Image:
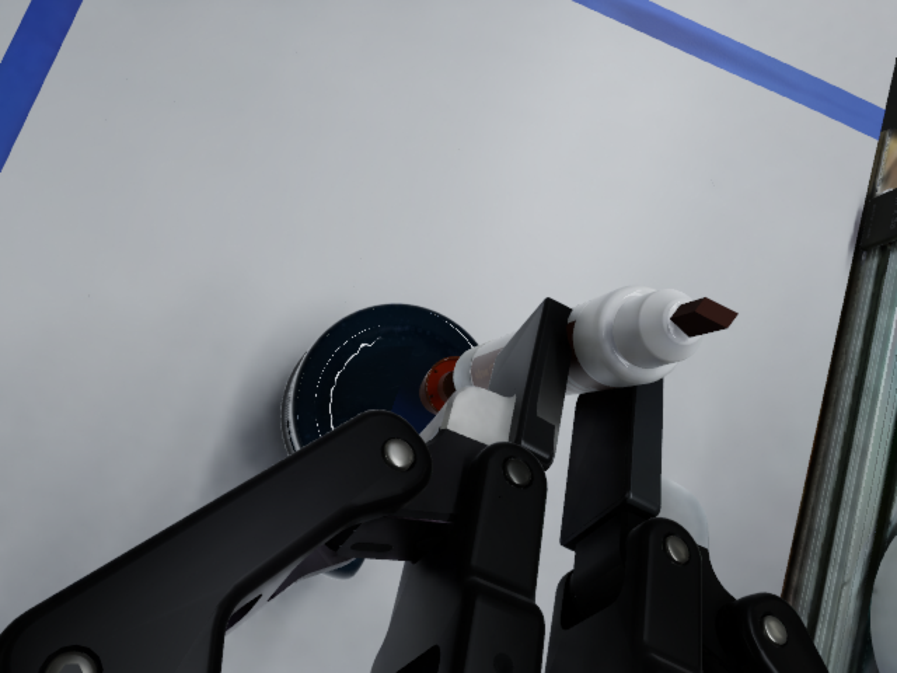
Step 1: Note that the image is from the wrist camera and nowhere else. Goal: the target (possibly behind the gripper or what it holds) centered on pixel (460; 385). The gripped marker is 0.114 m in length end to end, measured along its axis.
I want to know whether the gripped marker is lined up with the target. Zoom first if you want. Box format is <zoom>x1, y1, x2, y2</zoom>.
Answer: <zoom>430, 310, 580, 460</zoom>
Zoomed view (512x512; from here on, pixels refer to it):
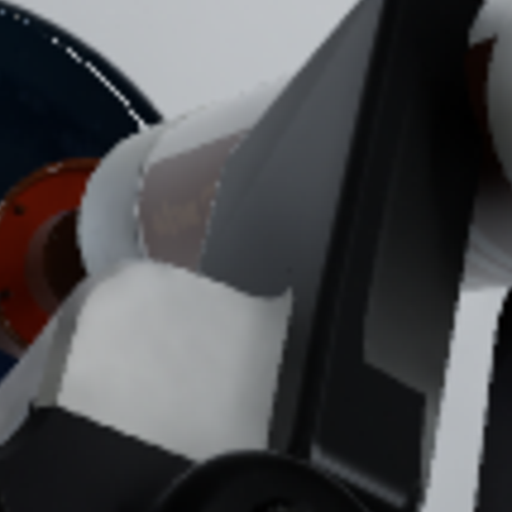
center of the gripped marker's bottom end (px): (180, 231)
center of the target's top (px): (101, 259)
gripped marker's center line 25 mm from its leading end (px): (282, 202)
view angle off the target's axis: 13°
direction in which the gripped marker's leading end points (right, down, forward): [-0.26, 0.13, 0.96]
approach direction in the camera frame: [-0.20, 0.14, 0.97]
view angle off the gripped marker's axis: 18°

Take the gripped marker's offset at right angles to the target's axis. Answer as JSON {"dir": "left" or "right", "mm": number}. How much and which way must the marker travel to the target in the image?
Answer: {"dir": "left", "mm": 4}

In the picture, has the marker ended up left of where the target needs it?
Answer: No

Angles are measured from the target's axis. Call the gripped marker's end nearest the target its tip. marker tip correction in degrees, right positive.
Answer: 3

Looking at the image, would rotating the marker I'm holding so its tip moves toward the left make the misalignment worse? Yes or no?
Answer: Yes
